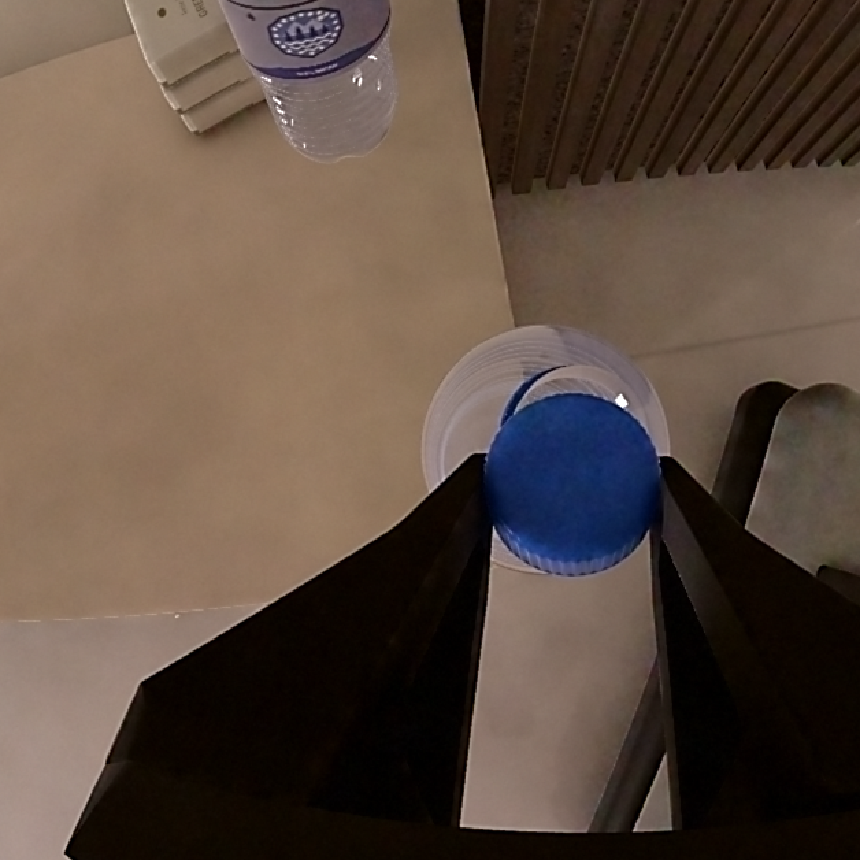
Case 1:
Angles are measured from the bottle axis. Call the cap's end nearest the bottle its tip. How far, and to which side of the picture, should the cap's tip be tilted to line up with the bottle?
8° to the left
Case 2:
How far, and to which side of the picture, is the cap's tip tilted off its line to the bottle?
8° to the right
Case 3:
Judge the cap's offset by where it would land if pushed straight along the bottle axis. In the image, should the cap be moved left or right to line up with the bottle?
Right
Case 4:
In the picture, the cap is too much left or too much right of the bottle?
Too much left
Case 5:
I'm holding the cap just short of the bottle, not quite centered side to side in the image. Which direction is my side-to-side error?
Leftward.
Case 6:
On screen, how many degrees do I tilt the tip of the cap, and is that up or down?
16°, up
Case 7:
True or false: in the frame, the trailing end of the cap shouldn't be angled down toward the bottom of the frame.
False
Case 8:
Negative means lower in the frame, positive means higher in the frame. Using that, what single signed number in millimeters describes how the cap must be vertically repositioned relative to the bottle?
+11 mm
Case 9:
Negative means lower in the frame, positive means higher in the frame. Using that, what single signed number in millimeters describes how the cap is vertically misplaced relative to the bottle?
-11 mm
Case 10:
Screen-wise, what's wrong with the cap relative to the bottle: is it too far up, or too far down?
It's too far down on the screen.
